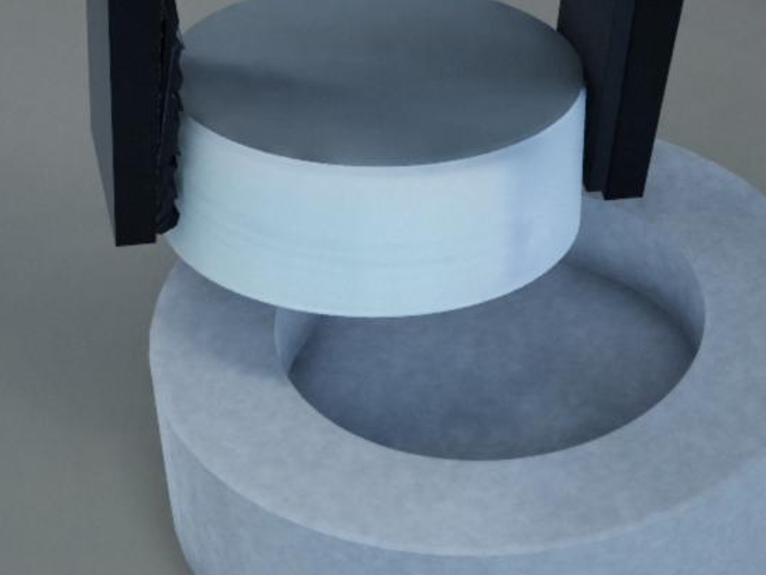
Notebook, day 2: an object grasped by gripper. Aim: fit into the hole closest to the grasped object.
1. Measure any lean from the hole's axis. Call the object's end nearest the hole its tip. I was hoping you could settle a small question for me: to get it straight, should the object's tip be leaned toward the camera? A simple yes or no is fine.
No
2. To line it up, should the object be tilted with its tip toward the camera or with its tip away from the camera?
Tilt it 9° with its tip away from the camera.
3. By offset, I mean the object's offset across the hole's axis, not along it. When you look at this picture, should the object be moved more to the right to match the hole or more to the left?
right
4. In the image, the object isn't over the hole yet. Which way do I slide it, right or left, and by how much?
Right, 18.3 mm
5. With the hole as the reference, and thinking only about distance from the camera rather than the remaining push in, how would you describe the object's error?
Further from the camera than the target
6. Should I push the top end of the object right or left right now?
Left
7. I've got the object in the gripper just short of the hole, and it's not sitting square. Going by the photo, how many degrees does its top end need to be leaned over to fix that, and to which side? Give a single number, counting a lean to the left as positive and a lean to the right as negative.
5°
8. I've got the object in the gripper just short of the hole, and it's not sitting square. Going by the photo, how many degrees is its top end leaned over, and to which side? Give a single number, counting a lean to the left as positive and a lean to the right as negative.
-5°
